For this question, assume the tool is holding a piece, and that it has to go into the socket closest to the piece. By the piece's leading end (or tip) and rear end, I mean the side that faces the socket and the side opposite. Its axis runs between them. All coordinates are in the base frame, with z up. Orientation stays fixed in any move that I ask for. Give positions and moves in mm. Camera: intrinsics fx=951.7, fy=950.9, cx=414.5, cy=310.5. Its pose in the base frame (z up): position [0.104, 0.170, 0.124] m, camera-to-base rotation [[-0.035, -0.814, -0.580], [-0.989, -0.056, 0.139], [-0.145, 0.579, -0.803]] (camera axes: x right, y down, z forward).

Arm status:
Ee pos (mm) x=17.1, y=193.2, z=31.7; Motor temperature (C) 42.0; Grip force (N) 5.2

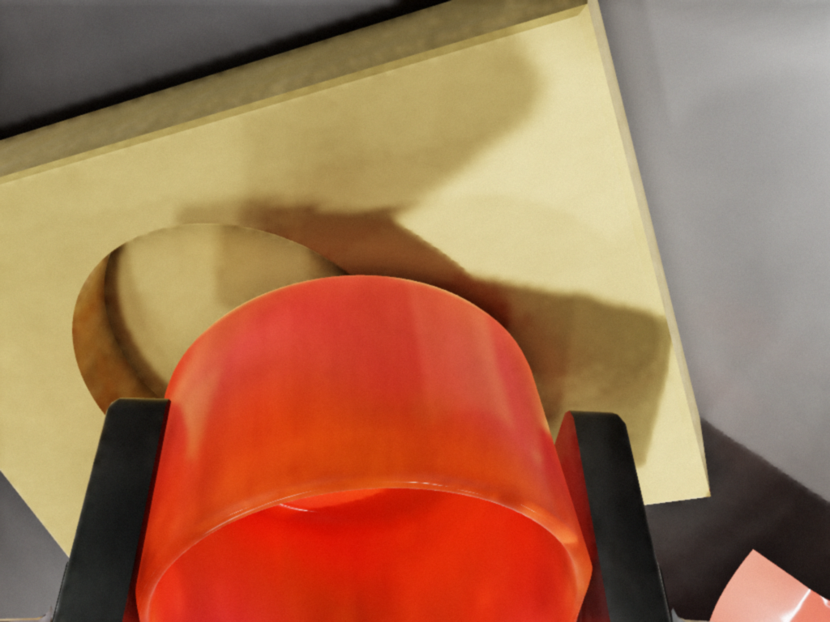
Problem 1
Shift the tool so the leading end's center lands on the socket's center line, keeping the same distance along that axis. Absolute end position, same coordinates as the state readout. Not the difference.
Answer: x=15.3, y=211.4, z=31.7
